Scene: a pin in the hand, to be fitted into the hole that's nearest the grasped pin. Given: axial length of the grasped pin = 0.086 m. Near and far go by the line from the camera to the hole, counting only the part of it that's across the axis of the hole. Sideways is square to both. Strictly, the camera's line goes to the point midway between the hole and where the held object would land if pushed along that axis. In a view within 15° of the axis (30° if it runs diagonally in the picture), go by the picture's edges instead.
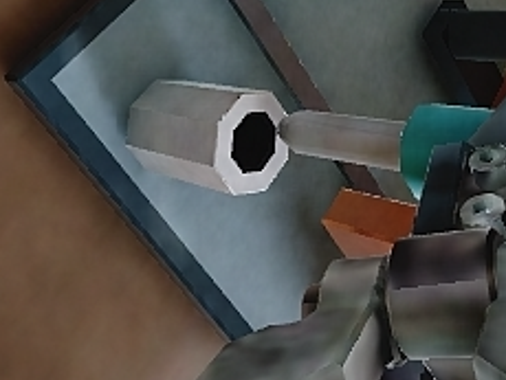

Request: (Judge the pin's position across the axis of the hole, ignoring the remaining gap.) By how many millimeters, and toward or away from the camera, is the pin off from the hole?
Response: 6 mm away from the camera.
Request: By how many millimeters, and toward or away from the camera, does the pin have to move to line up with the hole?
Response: 6 mm toward the camera.
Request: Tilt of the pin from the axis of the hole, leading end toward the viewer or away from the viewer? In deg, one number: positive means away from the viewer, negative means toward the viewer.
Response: 0
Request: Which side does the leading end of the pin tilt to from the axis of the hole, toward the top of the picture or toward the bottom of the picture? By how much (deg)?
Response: 1 degree down
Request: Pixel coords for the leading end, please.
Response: [285, 128]
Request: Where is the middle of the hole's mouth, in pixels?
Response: [254, 142]
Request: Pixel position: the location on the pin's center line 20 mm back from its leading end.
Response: [348, 138]
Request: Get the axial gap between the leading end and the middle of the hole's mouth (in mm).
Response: 3
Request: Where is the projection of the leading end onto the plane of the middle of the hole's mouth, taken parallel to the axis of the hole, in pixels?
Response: [277, 127]
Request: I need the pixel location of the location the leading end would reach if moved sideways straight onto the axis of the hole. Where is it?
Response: [262, 143]
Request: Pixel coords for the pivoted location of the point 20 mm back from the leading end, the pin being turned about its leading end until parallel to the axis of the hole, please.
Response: [348, 140]
